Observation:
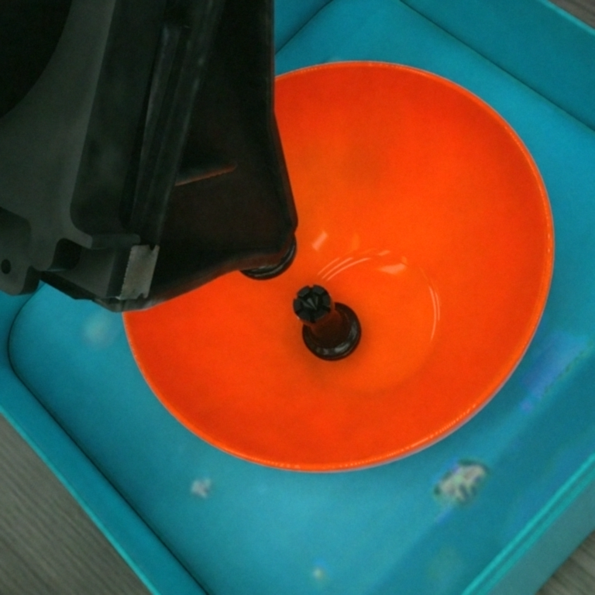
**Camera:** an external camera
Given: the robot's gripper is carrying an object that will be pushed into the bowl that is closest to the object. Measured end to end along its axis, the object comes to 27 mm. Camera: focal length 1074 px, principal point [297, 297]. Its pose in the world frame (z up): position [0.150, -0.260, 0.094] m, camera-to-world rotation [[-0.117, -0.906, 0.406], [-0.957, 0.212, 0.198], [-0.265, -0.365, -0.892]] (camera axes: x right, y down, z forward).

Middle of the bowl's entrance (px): [325, 250]
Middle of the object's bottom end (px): [266, 251]
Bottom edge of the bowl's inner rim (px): [328, 463]
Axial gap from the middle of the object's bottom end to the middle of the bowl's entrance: 1.0 mm
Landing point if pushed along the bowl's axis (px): [267, 253]
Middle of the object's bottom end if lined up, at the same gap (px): [324, 248]
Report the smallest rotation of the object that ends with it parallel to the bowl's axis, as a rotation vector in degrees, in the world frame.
[-2, -4, 0]
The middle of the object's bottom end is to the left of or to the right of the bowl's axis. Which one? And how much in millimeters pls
Left, 15.7 mm
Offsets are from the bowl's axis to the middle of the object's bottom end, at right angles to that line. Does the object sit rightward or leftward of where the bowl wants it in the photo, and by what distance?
Leftward, 15.7 mm
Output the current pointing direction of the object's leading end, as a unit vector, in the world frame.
[-0.07, 0.03, -1.00]
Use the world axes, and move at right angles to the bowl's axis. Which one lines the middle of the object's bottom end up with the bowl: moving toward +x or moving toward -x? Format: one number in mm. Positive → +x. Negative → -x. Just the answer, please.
-3.0
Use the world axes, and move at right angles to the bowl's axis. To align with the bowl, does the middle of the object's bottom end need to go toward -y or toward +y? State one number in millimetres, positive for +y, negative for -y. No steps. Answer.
-15.4
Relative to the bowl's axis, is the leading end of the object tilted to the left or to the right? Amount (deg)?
Left, 1 deg
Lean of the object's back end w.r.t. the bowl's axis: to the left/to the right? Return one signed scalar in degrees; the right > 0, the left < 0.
+1
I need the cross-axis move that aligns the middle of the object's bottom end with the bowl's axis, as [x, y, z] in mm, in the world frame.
[-3.0, -15.4, 0.0]
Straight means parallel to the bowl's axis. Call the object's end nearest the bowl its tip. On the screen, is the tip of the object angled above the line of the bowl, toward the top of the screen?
No
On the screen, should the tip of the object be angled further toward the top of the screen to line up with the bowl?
Yes
